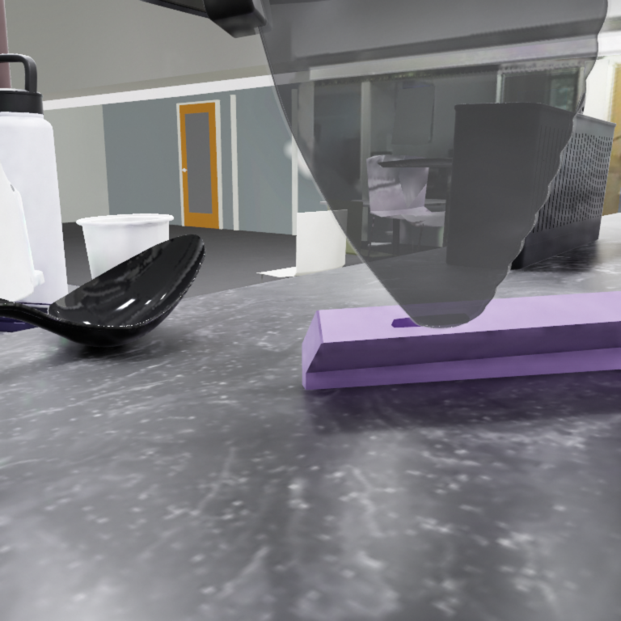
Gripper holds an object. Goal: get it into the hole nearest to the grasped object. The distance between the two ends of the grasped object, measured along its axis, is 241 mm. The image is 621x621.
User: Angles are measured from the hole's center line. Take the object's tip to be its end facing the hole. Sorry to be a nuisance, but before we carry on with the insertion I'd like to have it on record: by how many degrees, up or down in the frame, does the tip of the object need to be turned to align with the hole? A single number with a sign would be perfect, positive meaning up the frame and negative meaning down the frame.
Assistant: +9°
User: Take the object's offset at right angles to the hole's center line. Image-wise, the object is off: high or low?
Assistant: Low
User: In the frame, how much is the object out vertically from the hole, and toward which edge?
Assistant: 3.1 mm, toward the bottom edge
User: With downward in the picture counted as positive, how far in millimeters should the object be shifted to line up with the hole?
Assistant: -3.1 mm
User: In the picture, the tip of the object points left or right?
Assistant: right
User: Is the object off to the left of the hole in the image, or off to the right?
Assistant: It's off to the right.
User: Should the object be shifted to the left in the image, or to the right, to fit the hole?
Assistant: It should be shifted to the left.
